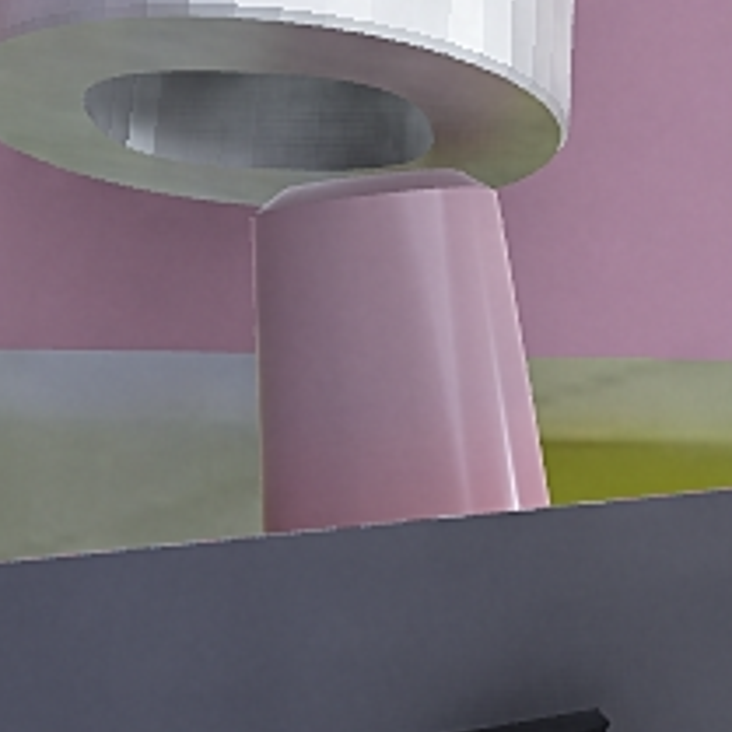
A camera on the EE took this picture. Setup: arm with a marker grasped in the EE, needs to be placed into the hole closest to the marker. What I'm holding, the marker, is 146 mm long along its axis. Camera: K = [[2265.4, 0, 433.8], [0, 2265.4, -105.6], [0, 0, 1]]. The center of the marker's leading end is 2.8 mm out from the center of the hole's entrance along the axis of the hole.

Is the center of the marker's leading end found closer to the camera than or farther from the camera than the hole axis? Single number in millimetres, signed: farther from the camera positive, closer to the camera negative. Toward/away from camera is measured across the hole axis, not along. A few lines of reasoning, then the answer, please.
Leading end at [372, 184], hole at [259, 123]
Gap along the axis ≈ 2.8 mm
Pushed straight in, it lands at [375, 142]
Its miss has a component of 9.8 px farther from the camera
Scale that way ≈ 4.62 px/mm
Offset = 9.8 / 4.62 = 2.1 mm
Final answer: +2.1

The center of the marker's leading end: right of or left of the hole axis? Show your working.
Leading end at [372, 184], hole at [259, 123]
Gap along the axis ≈ 2.8 mm
Pushed straight in, it lands at [375, 142]
Its miss has a component of 117.0 px right
Scale that way ≈ 15.34 px/mm
Offset = 117.0 / 15.34 = 7.6 mm
Final answer: right

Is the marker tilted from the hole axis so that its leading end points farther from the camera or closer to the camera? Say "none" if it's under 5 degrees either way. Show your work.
If it were straight, the marker would be seen about 74° from end-on
It's seen about 83° from end-on
Its tail end leans 83 - 74 = 9° farther from the camera, so its leading end points closer to the camera
Final answer: closer
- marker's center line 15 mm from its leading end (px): [396, 418]
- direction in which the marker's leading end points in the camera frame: [-0.11, -0.96, 0.24]
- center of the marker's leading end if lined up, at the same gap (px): [255, 165]
